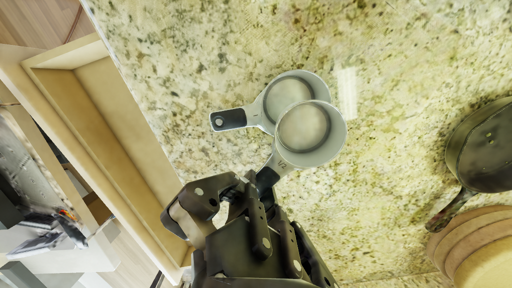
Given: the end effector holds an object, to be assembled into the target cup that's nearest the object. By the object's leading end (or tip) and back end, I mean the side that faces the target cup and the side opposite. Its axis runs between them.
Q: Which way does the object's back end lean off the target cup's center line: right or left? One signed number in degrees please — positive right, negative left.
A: -2
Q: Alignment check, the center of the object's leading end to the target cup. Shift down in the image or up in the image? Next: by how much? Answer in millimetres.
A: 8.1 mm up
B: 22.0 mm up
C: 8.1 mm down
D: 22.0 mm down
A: B
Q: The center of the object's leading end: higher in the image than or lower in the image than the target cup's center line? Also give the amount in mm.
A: Lower, 22.0 mm
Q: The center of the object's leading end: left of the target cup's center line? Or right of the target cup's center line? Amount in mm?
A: Right, 9.6 mm
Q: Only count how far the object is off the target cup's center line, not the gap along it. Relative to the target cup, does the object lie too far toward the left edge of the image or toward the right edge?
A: It lies too far toward the right edge.
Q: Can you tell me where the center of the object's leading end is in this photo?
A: [302, 128]
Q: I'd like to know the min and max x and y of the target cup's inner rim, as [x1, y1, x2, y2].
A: [260, 71, 330, 140]
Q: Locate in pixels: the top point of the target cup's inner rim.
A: [298, 70]
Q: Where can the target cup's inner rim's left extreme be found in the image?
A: [260, 108]
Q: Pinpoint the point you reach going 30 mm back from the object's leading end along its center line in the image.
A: [309, 135]
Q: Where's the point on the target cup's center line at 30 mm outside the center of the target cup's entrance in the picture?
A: [301, 113]
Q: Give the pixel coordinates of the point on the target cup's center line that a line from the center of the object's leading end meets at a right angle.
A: [296, 110]
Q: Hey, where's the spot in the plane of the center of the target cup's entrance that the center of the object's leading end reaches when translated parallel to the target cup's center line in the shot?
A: [301, 126]
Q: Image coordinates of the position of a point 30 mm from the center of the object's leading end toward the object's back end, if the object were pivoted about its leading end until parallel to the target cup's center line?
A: [310, 136]
